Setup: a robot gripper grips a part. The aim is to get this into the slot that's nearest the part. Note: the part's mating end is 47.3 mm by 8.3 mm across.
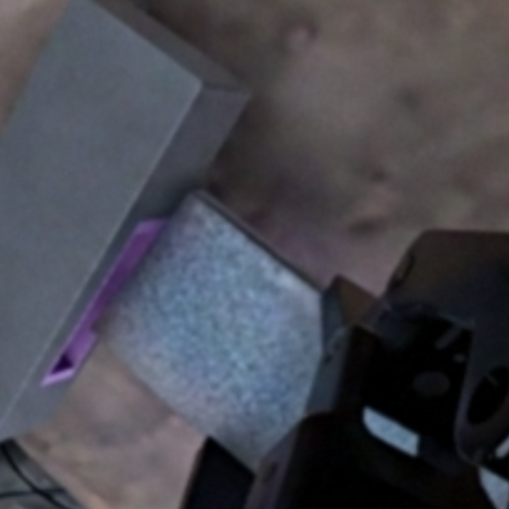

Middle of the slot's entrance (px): x=101, y=307
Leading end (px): x=143, y=260
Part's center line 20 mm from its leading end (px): x=200, y=311
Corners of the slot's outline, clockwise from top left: x=134, y=234, x=160, y=229, x=74, y=367, x=47, y=376
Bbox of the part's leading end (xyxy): [88, 186, 200, 329]
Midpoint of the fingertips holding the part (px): x=301, y=386
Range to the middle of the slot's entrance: 18.3 cm
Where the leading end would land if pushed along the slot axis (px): x=142, y=260

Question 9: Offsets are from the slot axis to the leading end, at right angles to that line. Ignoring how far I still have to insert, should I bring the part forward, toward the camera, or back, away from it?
I should bring it back.

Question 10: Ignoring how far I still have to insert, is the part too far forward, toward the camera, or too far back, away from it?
It's too far forward.

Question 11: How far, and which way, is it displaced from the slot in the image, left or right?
15.9 mm right

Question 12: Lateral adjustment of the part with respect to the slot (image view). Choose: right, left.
Left

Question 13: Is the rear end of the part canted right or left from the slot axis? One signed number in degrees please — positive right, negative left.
0

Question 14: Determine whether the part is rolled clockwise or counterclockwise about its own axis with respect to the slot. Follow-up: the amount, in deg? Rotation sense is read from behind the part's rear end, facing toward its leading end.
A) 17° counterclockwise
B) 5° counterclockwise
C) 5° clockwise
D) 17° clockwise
C

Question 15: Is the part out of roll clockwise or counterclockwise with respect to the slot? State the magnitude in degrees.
5° clockwise
